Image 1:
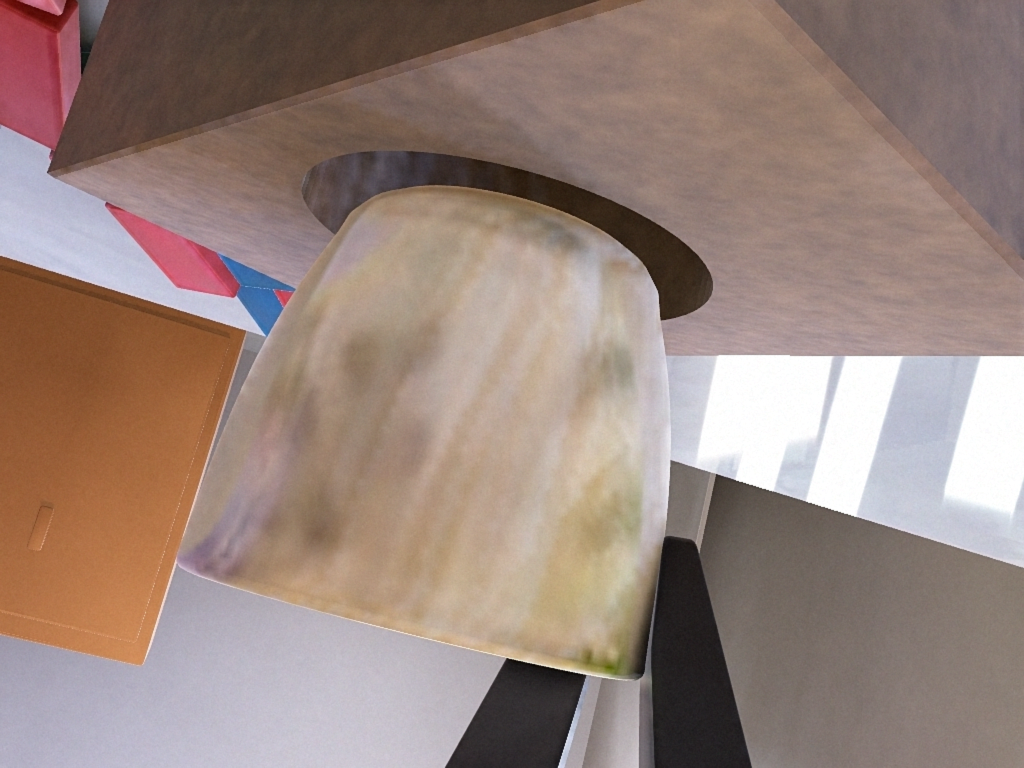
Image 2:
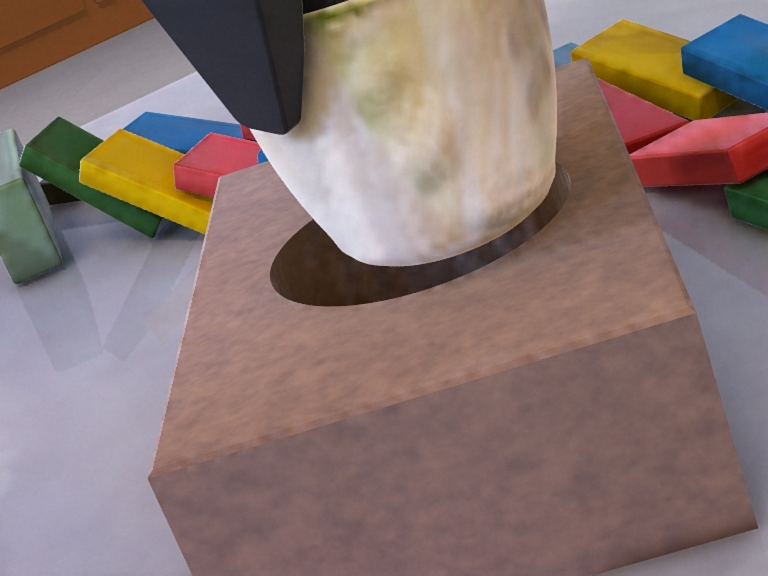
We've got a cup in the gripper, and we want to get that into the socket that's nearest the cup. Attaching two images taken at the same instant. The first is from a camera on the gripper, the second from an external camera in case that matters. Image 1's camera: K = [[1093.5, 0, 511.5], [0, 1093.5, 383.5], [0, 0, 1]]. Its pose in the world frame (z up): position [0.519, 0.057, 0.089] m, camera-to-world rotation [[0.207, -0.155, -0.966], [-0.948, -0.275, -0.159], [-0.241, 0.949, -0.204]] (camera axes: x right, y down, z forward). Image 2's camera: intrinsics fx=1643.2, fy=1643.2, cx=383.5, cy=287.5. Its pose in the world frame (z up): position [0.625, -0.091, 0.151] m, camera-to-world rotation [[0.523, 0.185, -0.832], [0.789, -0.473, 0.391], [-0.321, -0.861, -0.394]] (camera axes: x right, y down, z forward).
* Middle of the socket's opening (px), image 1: (505, 249)
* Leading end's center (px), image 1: (509, 238)
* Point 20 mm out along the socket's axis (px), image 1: (469, 385)
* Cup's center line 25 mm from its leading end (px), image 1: (461, 422)
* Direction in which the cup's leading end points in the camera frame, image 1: [0.24, -0.95, 0.19]
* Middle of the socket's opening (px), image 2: (418, 225)
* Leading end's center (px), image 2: (451, 221)
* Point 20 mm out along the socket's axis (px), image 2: (383, 127)
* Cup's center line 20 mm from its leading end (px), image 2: (415, 121)
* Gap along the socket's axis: 1.9 mm
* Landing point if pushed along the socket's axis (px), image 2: (454, 230)
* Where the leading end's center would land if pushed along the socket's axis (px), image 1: (512, 225)
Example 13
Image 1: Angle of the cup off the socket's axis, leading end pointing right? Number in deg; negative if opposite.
0
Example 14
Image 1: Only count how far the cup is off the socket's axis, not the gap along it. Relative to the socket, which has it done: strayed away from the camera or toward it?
toward
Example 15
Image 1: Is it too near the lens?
Yes
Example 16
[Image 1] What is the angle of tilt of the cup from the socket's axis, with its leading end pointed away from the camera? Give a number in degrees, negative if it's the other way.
-1
